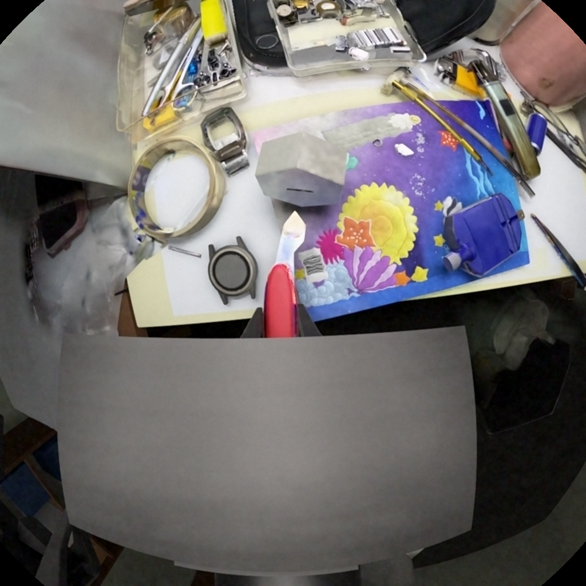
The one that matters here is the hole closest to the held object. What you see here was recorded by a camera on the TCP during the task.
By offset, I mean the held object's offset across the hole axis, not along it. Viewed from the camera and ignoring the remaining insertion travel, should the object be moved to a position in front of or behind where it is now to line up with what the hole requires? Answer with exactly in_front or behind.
in_front

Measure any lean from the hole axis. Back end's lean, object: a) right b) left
a

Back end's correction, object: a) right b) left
b

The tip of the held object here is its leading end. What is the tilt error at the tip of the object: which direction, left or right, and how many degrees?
Left, 5°

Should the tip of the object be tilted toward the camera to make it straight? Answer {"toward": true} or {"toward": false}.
{"toward": false}
